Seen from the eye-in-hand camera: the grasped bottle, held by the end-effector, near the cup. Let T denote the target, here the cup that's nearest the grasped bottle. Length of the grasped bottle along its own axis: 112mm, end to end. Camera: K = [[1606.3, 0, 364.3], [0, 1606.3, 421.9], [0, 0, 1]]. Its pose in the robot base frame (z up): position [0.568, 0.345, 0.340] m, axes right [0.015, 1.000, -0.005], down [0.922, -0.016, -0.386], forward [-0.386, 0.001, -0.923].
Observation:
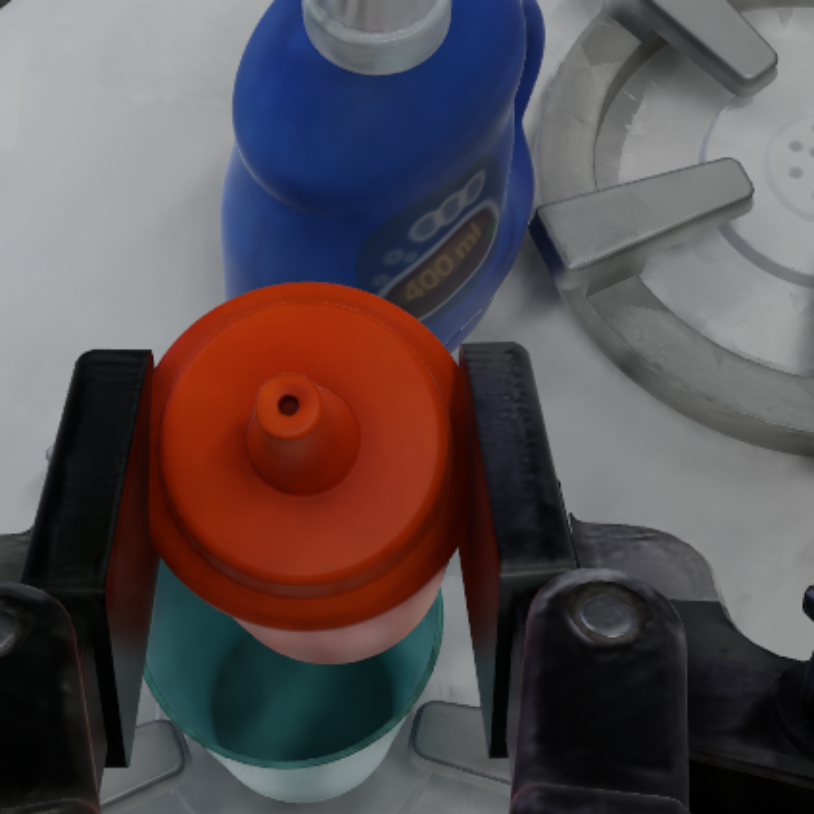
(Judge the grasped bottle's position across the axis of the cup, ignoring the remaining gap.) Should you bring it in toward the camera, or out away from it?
In toward the camera
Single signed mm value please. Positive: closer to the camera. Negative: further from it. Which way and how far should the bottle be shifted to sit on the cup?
6
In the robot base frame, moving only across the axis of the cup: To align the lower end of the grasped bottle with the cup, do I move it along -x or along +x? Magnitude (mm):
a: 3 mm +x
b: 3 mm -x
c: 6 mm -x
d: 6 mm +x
d
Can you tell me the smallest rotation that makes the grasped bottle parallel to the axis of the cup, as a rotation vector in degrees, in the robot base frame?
[0, -12, 0]
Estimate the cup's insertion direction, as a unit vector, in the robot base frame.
[0.00, 0.00, -1.00]
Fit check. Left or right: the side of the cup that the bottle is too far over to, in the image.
Right
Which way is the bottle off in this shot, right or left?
It's off to the right.
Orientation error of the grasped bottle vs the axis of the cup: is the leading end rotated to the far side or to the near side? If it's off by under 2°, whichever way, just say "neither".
Far side
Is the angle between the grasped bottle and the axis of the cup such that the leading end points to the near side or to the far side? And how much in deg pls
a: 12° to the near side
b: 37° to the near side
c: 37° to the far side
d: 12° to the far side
d
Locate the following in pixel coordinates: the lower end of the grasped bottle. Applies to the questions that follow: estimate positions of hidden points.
x=330, y=547
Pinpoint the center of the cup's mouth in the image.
x=288, y=612
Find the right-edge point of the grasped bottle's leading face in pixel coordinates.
x=445, y=532
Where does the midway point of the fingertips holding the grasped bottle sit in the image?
x=304, y=419
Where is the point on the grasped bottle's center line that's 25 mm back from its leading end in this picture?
x=325, y=527
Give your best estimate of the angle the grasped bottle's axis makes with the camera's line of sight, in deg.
7
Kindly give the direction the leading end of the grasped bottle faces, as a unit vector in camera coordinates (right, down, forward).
[0.01, 0.19, 0.98]
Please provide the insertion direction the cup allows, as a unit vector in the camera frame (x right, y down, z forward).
[0.01, 0.39, 0.92]
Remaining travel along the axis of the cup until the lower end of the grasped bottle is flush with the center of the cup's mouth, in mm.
13 mm
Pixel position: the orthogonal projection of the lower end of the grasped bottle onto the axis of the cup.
x=284, y=589
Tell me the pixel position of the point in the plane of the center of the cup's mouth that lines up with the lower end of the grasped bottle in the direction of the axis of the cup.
x=332, y=572
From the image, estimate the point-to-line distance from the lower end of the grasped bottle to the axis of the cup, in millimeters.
9
